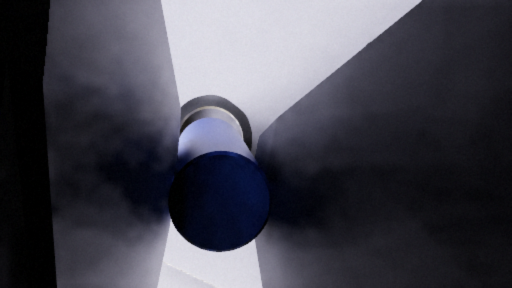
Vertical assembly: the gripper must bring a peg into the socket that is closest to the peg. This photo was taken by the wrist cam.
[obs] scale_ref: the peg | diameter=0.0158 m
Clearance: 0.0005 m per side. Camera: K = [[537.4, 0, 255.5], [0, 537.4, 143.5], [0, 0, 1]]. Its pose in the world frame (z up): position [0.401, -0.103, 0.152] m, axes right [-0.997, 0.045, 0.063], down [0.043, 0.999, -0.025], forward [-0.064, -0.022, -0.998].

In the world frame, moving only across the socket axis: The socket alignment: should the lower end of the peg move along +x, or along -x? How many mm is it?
+x, 0.2 mm
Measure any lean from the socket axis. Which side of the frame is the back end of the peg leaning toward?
Right
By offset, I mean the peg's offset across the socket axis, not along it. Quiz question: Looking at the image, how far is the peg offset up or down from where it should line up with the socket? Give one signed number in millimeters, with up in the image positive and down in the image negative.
-2.8 mm
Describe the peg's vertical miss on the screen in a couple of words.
Too far down
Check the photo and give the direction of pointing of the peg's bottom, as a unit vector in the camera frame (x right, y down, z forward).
[-0.12, -0.15, 0.98]
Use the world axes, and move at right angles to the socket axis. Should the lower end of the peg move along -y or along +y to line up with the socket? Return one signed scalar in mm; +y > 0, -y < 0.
-2.8
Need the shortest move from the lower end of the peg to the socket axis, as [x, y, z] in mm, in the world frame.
[0.2, -2.8, 0.0]
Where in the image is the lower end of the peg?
x=210, y=149
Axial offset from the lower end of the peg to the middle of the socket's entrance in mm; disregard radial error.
Can't tell exactly when looking along the axis: probably 5 to 20 mm. A look from the side would help.
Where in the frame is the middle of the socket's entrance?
x=209, y=139
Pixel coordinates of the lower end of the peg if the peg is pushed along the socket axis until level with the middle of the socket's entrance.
x=211, y=150
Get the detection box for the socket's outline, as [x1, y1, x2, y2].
[175, 106, 243, 172]
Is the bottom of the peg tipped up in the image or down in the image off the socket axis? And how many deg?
Up, 10.2°
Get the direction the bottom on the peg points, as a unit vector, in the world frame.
[0.05, -0.18, -0.98]
